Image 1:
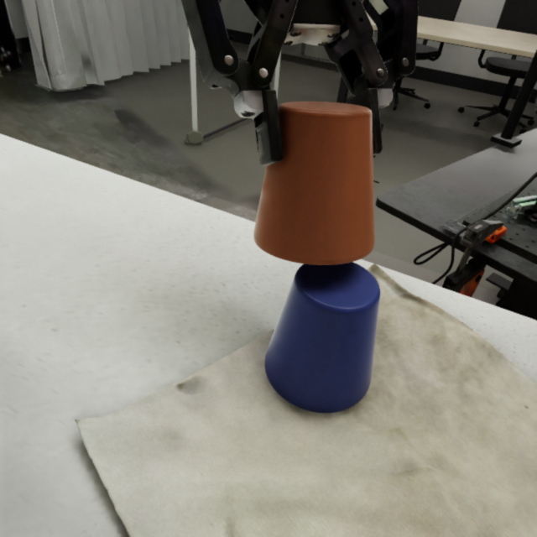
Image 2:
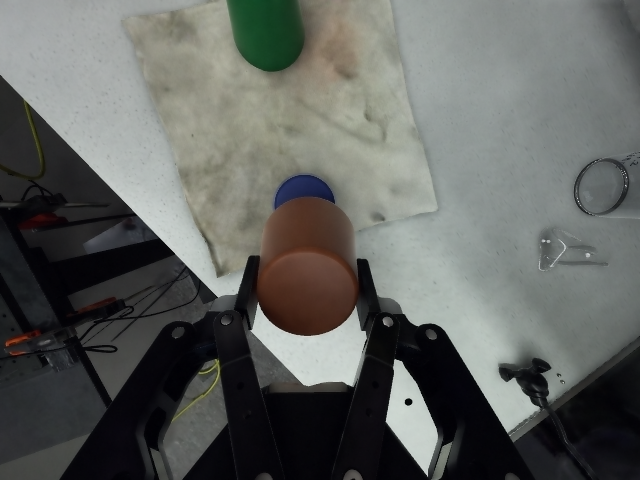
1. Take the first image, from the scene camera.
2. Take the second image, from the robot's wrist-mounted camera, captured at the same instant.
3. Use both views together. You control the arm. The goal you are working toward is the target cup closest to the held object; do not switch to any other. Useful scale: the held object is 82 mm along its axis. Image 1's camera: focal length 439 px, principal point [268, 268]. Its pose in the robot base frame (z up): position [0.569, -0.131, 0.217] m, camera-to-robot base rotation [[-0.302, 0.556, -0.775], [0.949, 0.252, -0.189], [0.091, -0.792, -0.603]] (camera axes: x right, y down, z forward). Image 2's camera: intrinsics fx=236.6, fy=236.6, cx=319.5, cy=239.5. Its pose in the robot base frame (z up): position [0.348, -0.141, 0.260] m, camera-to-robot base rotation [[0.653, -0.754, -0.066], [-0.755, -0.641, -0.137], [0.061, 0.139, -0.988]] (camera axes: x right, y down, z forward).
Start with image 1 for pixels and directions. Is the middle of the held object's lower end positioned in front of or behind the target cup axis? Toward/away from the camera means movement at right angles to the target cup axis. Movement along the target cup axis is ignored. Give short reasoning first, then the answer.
Lower end at [313, 239], target cup at [338, 281]
Gap along the axis ≈ 11.7 mm
Pushed straight on, it lands at [310, 253]
Its miss has a component of 21.0 px away from the viewer
Scale that way ≈ 0.91 px/mm
Offset = 21.0 / 0.91 = 23.1 mm
Answer: behind

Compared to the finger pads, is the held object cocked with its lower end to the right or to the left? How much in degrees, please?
left, 1 deg

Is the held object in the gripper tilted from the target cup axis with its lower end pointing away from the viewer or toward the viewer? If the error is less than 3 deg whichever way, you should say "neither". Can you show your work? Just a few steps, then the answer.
Lower end at [313, 239]
50 mm back along its center line: [319, 162]
If it were straight, that would be at [326, 167]
The difference has a component of 5.8 px away from the viewer
At about 0.69 px/mm, that's 5.8 / 0.69 = 8.4 mm
Its rear end leans asin(8.4 / 50) = 10° that way, so its lower end points toward the viewer
Answer: toward

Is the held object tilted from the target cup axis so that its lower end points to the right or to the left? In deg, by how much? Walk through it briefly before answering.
Lower end at [313, 239]
50 mm back along its center line: [319, 162]
If it were straight, that would be at [326, 167]
The difference has a component of 7.9 px to the left
At about 1.69 px/mm, that's 7.9 / 1.69 = 4.7 mm
Its rear end leans asin(4.7 / 50) = 5° that way, so its lower end points to the right
Answer: right, 5 deg

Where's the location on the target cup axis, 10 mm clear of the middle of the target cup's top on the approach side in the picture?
[341, 268]

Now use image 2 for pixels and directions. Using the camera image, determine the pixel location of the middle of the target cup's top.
[305, 205]

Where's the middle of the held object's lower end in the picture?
[309, 242]

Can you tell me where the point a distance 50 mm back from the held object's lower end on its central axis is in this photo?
[308, 268]

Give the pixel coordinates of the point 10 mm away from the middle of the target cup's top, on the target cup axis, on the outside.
[305, 205]

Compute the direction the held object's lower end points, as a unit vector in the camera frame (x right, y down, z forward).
[-0.04, -0.33, 0.94]

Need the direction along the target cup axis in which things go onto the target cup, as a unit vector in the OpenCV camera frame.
[-0.06, -0.14, 0.99]

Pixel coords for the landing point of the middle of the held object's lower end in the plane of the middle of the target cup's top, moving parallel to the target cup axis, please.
[308, 240]

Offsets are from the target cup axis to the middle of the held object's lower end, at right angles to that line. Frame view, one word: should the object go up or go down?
up
